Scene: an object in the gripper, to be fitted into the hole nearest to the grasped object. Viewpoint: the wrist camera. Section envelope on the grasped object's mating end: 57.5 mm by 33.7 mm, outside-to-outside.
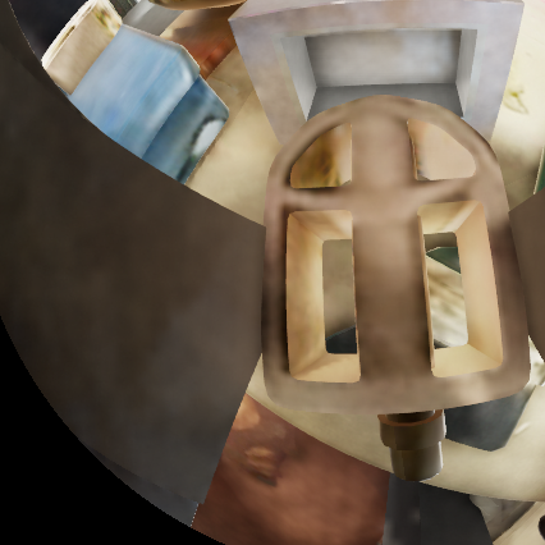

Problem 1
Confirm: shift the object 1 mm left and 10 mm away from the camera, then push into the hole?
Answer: Not yet. That move goes the wrong way. Tilt the object's back end 5° left and 12° towards the camera, pivoting on its leading end. Shift the object 1 mm left and 10 mm towards the camera. Then push it straight in.

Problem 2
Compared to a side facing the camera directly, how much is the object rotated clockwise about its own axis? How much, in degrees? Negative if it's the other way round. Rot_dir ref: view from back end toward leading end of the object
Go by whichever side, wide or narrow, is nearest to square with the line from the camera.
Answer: -1
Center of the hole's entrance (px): (380, 78)
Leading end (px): (381, 127)
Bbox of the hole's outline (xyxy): [280, 29, 477, 121]
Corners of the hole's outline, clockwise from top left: (280, 38), (477, 29), (464, 117), (306, 121)
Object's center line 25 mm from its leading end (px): (385, 201)
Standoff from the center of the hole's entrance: 13 mm
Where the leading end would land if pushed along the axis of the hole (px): (382, 102)
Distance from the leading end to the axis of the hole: 10 mm
